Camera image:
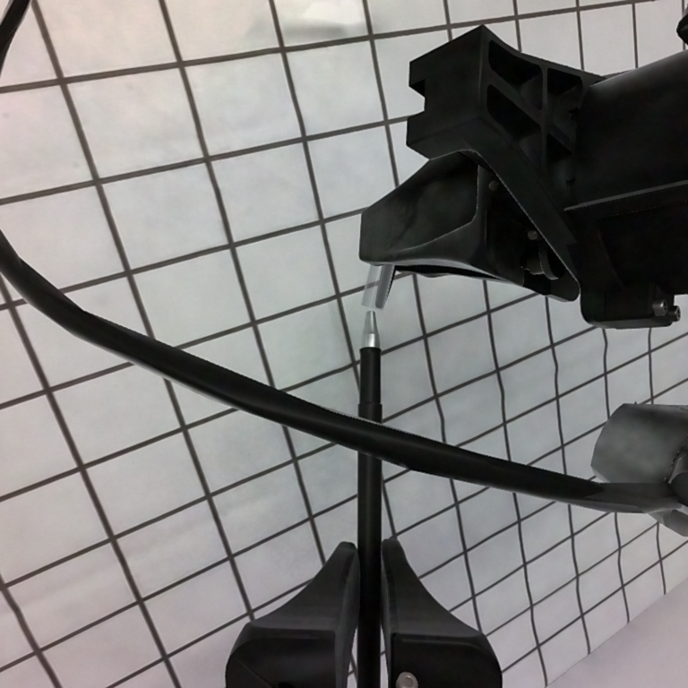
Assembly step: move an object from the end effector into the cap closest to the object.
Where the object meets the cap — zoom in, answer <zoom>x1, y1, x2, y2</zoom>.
<zoom>310, 280, 410, 380</zoom>
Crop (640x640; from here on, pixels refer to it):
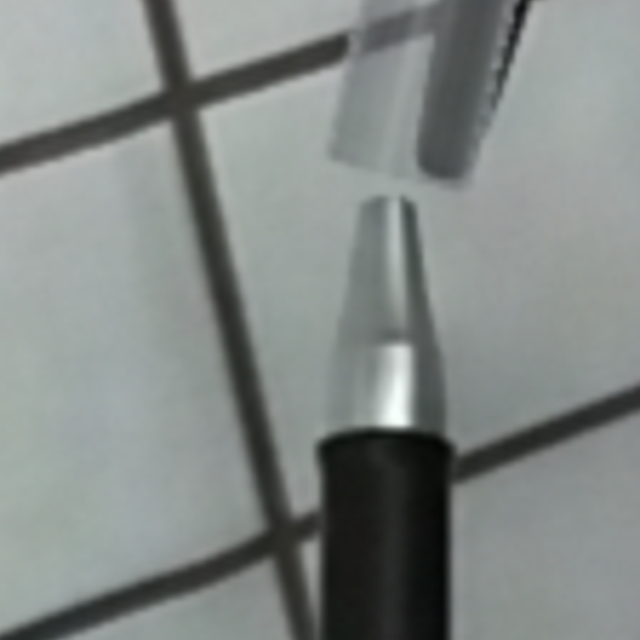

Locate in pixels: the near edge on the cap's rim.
(396, 177)

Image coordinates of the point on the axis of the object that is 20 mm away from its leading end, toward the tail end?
(385, 520)

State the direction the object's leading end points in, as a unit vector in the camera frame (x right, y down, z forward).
[0.02, -0.97, 0.25]

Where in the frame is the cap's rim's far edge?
(396, 175)

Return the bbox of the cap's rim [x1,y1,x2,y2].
[328, 160, 464, 192]

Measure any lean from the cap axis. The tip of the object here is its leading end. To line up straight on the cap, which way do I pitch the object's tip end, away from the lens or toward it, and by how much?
Toward the lens, 20°

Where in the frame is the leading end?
(386, 202)

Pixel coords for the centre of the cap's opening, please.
(396, 176)

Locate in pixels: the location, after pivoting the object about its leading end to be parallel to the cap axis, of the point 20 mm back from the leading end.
(311, 517)
